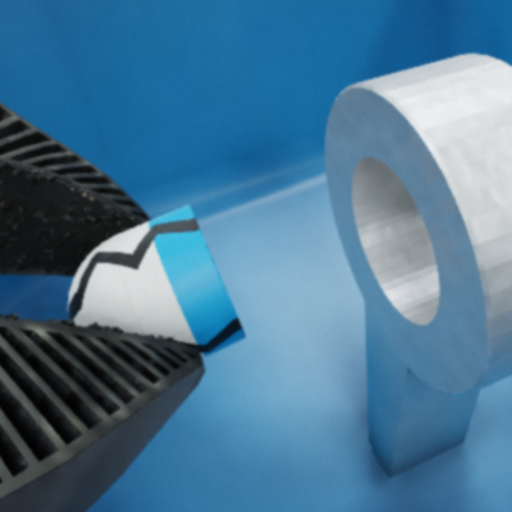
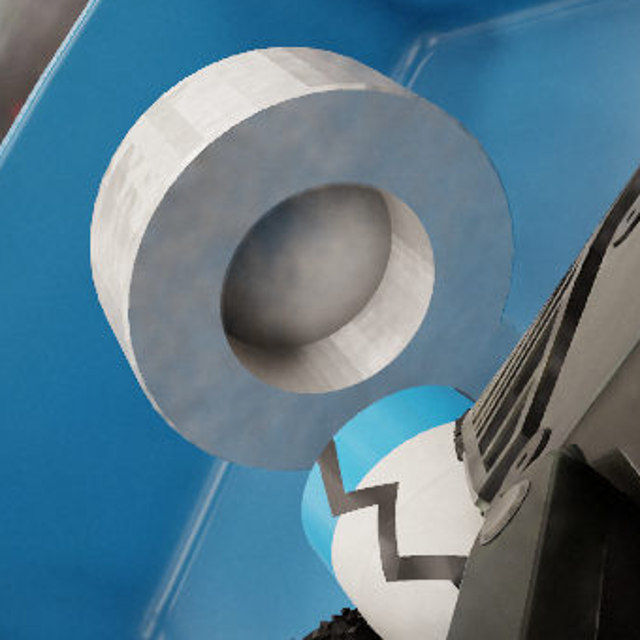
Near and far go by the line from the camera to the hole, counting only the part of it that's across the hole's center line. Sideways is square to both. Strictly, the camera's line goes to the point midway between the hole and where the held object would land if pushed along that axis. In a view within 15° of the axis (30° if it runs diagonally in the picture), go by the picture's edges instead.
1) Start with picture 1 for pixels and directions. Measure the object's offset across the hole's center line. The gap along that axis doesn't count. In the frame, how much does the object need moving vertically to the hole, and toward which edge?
5 mm, toward the bottom edge
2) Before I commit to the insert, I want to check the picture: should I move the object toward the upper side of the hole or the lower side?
Move it toward the lower side in the picture.
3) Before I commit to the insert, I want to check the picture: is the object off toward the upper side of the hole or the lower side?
It's off toward the upper side in the picture.
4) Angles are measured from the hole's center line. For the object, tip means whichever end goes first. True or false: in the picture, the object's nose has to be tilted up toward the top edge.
False
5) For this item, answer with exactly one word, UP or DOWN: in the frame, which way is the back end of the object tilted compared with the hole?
DOWN
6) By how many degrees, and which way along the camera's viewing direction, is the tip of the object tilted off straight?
7° toward the camera
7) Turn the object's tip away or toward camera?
away
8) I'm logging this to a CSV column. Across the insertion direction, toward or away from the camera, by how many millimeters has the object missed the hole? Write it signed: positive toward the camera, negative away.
-11
